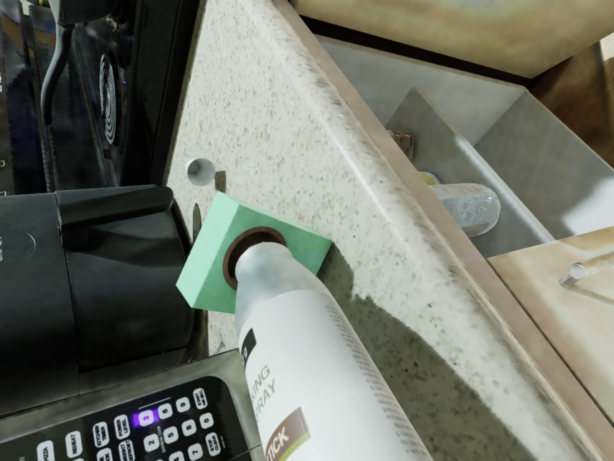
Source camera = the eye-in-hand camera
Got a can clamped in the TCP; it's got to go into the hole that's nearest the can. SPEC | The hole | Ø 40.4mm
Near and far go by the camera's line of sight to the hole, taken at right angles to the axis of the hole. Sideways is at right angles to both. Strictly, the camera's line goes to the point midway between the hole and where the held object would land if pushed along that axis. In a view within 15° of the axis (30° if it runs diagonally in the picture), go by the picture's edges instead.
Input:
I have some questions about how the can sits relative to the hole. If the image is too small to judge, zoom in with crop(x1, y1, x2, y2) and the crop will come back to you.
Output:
crop(150, 111, 500, 461)
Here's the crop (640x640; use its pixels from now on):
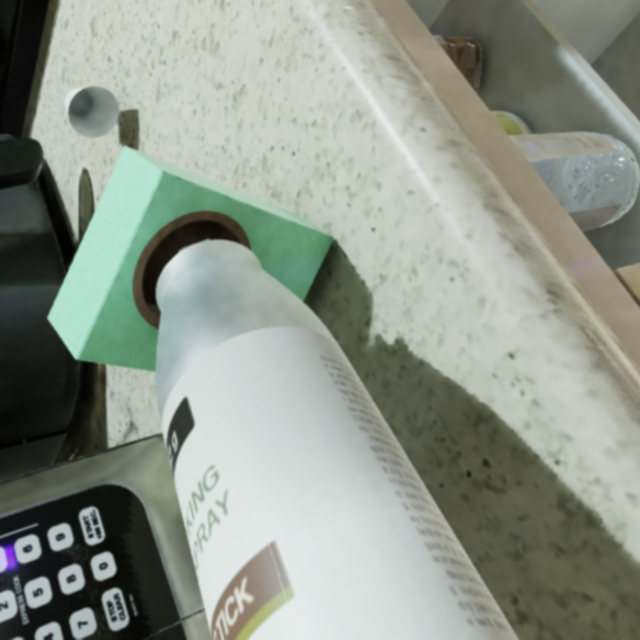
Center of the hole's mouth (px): [195, 273]
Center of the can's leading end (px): [203, 270]
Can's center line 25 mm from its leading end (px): [220, 313]
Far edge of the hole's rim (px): [227, 300]
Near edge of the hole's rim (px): [158, 243]
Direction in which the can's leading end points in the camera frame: [-0.32, -0.48, 0.82]
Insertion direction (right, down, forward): [-0.57, -0.34, 0.75]
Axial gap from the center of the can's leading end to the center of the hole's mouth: 9 mm
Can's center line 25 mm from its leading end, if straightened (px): [240, 302]
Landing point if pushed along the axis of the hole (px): [191, 260]
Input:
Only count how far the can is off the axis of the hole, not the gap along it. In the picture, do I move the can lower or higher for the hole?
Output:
Move it lower in the picture.
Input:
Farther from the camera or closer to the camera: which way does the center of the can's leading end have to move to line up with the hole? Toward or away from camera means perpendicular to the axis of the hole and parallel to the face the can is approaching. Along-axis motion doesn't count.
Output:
Farther
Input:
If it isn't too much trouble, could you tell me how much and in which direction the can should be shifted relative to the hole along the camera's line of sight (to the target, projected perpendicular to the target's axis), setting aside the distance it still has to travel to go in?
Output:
5 mm away from the camera
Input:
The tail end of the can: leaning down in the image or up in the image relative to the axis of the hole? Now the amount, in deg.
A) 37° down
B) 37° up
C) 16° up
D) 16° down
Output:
D
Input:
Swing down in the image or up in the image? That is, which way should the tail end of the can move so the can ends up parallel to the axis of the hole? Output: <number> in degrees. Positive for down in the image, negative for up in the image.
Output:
-16
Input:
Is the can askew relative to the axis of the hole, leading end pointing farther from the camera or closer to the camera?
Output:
Farther
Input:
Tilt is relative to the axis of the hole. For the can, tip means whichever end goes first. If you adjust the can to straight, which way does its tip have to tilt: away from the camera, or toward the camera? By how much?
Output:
Toward the camera, 5 degrees
